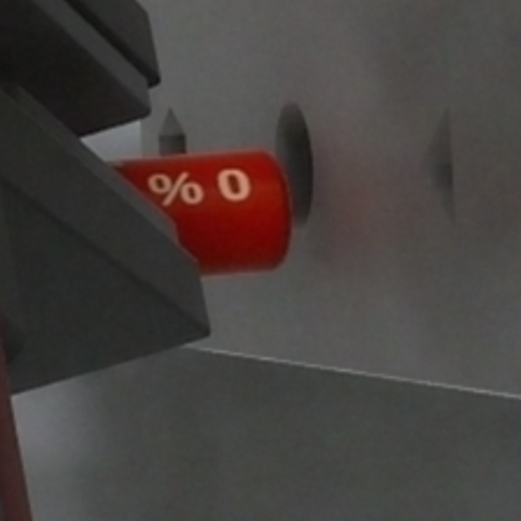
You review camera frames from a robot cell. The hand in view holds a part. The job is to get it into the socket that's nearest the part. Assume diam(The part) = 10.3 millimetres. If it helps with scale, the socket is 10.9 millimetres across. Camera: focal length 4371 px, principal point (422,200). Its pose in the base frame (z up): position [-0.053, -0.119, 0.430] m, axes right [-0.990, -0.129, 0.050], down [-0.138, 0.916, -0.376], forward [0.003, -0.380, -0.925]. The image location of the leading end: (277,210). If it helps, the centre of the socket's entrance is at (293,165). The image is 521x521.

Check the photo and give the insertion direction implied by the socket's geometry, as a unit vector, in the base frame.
[-0.93, -0.30, -0.23]
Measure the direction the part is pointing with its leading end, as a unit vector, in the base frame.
[-0.92, -0.32, -0.24]
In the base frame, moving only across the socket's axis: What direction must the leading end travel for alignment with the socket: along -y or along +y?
-y
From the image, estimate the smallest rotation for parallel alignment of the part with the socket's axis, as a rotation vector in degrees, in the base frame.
[0, 1, -1]
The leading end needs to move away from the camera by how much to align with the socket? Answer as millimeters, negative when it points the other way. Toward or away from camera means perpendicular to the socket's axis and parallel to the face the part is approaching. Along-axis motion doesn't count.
2.1
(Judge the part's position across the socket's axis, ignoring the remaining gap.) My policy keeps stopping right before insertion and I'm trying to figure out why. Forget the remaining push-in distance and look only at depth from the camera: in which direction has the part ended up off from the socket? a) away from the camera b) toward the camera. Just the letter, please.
b
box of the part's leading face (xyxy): [258, 148, 297, 271]
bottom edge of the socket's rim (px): (297,230)
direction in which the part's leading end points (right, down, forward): [0.94, -0.07, 0.34]
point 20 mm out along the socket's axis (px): (62,179)
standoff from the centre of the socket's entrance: 2.3 mm
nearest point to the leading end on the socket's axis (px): (268,167)
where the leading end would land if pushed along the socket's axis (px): (304,208)
